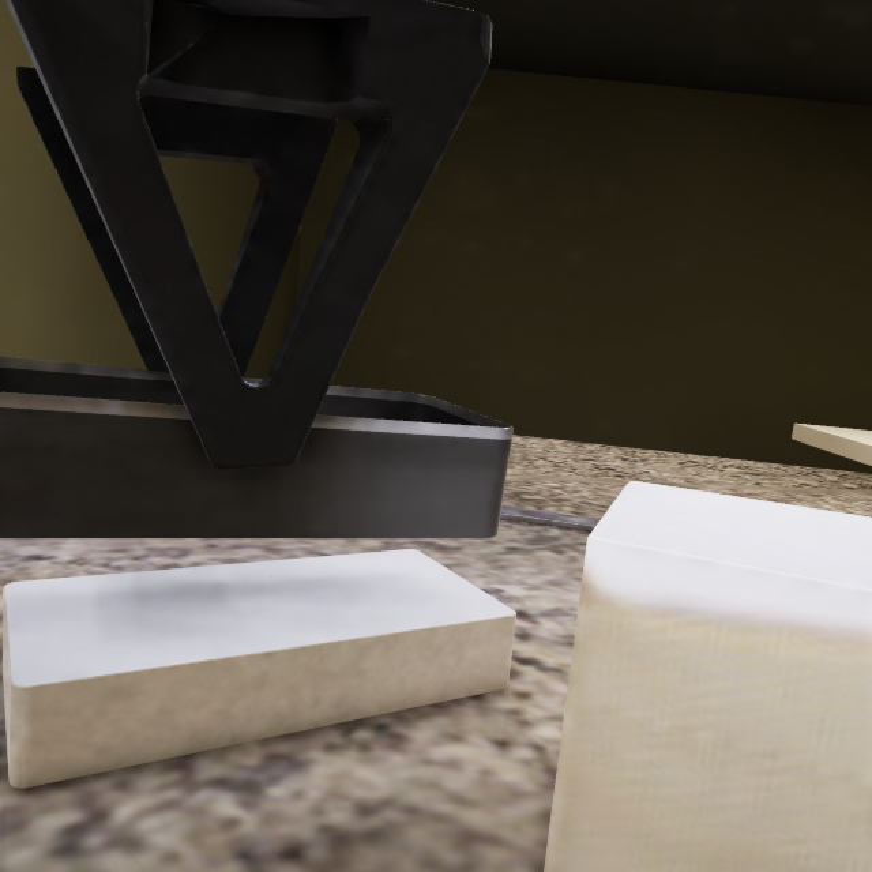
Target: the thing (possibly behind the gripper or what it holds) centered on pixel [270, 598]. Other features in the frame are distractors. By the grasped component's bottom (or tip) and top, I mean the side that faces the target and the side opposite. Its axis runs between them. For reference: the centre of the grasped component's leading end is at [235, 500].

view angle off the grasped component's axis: 75 degrees
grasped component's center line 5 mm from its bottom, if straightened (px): [237, 477]
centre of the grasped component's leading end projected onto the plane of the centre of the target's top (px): [230, 600]
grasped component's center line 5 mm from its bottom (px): [238, 477]
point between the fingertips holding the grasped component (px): [223, 435]
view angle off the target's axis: 68 degrees

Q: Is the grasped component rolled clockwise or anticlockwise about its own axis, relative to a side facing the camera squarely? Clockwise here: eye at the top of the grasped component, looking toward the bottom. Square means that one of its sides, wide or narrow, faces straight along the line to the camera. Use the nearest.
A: anticlockwise
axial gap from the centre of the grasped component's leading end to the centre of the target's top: 0.0224 m

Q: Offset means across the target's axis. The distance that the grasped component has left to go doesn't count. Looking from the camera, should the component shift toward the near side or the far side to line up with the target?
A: Far side

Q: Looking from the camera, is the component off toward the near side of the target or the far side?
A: Near side

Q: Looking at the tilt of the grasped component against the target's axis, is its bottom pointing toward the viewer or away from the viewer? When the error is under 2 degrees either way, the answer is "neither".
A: neither

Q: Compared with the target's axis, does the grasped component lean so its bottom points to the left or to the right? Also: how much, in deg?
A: left, 2 degrees

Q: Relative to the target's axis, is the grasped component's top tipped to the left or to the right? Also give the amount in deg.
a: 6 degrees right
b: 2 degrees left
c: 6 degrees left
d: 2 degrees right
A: d

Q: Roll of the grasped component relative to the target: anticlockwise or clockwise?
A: clockwise
